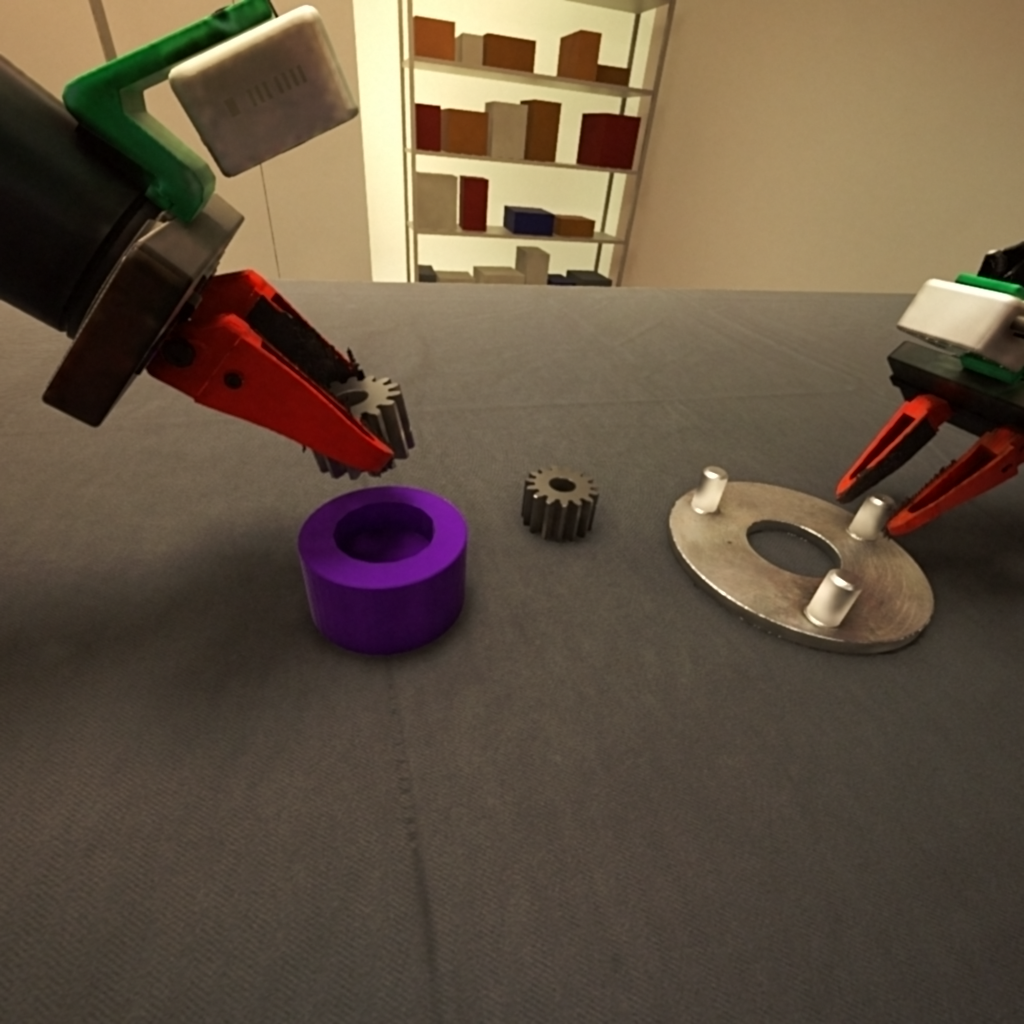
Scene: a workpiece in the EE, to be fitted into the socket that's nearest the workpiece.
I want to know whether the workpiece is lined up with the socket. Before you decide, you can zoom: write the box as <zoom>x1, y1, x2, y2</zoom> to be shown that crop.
<zoom>250, 350, 490, 590</zoom>
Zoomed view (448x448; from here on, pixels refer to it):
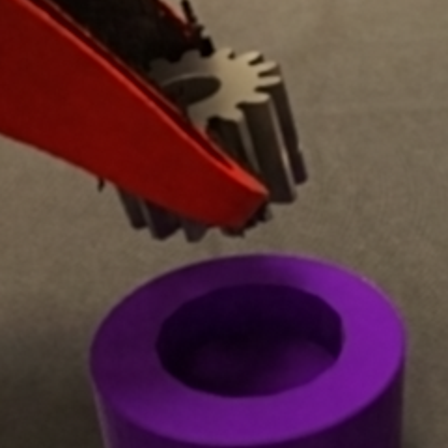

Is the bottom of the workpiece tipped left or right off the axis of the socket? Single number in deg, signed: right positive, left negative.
11

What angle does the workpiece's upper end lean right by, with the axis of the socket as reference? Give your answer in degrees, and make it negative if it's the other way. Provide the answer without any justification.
-11

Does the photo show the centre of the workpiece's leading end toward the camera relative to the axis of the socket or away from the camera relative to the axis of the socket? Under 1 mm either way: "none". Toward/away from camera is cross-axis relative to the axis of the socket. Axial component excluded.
away

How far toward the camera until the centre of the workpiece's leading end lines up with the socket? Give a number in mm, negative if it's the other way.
22.8

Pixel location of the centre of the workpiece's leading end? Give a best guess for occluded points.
[217, 189]

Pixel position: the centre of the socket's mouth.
[252, 336]

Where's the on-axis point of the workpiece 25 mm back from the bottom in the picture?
[186, 93]

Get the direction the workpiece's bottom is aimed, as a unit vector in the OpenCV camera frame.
[0.09, 0.77, 0.64]

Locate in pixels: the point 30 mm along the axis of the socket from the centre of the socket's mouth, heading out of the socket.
[243, 225]

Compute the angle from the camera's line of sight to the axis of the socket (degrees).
52°

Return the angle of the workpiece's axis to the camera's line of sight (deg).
60°

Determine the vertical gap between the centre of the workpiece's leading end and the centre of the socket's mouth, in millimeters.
26.3 mm

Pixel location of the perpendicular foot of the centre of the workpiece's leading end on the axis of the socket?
[245, 240]

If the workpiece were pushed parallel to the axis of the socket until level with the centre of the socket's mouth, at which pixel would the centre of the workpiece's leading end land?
[226, 282]

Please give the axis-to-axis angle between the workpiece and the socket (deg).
11°
